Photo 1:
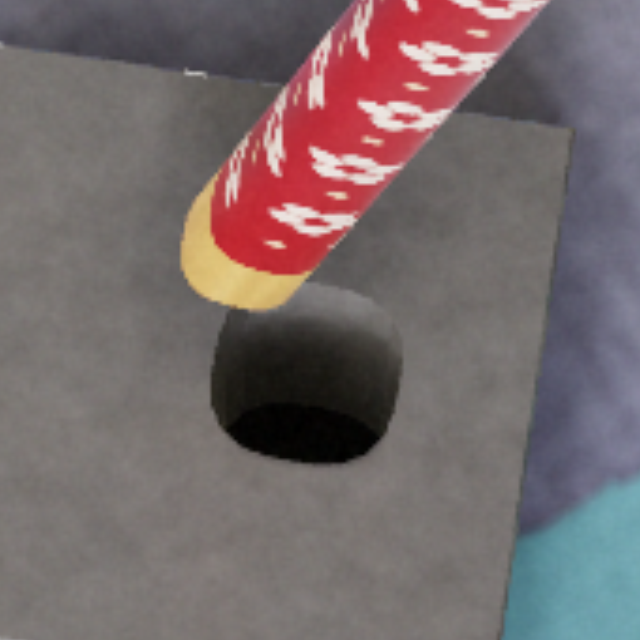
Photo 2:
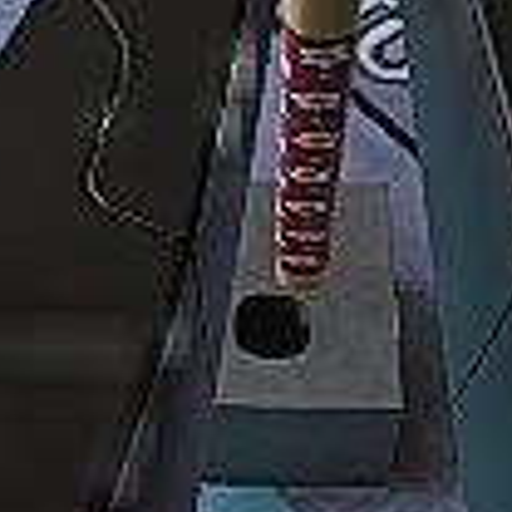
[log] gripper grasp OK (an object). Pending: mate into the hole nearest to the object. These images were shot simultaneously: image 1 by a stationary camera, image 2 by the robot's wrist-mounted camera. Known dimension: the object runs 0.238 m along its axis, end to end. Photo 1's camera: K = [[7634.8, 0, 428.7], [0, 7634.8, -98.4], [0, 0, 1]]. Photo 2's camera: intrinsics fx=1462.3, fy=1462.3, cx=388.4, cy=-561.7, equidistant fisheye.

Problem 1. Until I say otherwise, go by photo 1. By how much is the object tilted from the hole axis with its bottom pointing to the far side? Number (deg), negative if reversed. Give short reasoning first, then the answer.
Bottom at [239, 252]
30 mm back along its center line: [355, 114]
If it were straight, that would be at [246, 84]
The difference has a component of 19.4 px to the near side
At about 16.42 px/mm, that's 19.4 / 16.42 = 1.2 mm
Its rear end leans asin(1.2 / 30) = 2° that way, so its bottom points to the far side
So: 2
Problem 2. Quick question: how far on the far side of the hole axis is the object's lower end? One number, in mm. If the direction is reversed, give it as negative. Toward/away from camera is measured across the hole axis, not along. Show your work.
Photo 1: bottom at [239, 252], hole at [306, 372]
Photo 2: bottom at [302, 270], hole at [272, 325]
Let g be the gap along the axis, d the offset away from photo 1's camera, and s the offset to the right in photo 1
s ≈ -4.5 mm
In photo 1 it looks 7.0 mm out along the axis: 0.31 g + 0.95 d + 0.01 s = 7.0
In photo 2 it looks 8.7 mm out along the axis: 0.48 g + 0.13 d - 0.87 s = 8.7
Solving: g = 8.7 mm, d = 4.6 mm
So: 4.6
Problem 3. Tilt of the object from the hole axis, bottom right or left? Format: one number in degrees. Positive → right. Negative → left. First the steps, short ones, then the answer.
Bottom at [239, 252]
30 mm back along its center line: [355, 114]
If it were straight, that would be at [246, 84]
The difference has a component of 110.4 px right
At about 17.45 px/mm, that's 110.4 / 17.45 = 6.3 mm
Its rear end leans asin(6.3 / 30) = 12° that way, so its bottom points left
So: -12
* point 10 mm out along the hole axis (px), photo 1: [309, 322]
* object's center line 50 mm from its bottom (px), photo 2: [312, 140]
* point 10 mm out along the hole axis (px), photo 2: [273, 293]
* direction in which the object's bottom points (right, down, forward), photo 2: [-0.07, 0.78, 0.63]
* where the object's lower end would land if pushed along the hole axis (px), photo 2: [299, 298]
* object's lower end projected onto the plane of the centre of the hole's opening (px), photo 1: [237, 298]
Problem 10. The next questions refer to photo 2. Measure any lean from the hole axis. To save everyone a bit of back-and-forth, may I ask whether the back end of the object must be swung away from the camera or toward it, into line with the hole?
Away
